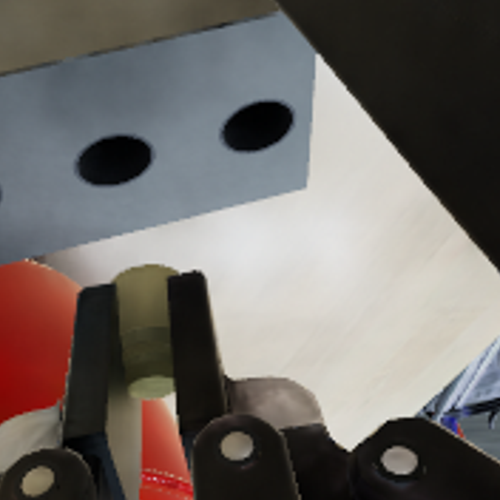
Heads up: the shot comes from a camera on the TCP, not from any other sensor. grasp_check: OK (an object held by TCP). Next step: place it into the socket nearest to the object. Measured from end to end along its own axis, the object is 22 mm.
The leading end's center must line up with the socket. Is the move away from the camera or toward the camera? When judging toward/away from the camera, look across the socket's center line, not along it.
Toward
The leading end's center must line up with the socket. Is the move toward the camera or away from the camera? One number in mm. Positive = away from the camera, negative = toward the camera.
-3.1
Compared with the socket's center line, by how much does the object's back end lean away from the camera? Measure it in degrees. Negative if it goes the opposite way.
-3
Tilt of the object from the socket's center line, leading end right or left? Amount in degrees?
10° right
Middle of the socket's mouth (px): (114, 161)
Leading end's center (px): (147, 282)
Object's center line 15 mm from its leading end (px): (151, 352)
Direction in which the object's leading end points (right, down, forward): [-0.08, -0.72, 0.69]
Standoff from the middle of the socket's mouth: 29.1 mm
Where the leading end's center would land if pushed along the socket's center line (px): (114, 172)
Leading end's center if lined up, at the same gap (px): (147, 271)
